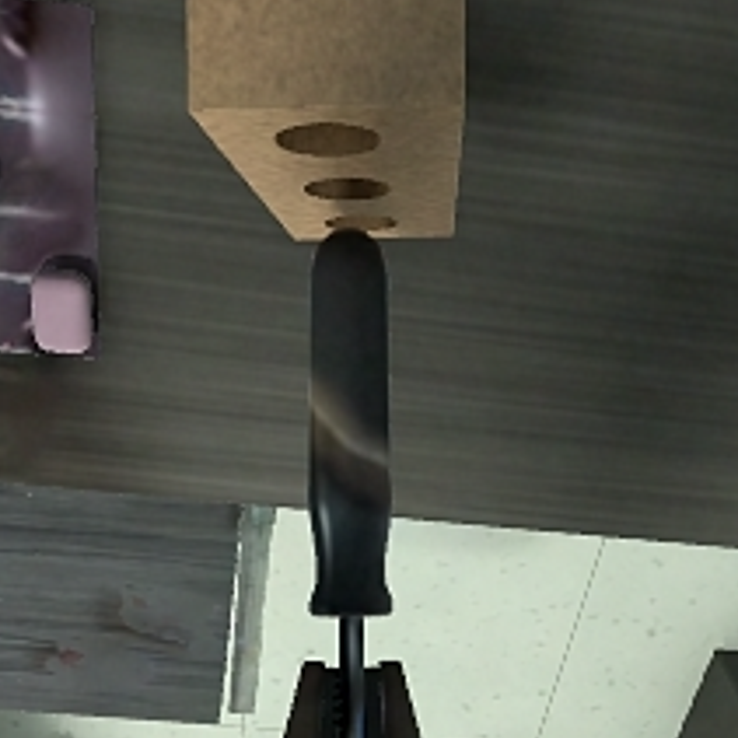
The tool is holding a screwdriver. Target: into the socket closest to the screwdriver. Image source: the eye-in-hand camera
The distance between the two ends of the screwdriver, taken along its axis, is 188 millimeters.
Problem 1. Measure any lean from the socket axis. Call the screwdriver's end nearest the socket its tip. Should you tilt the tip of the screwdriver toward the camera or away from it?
toward
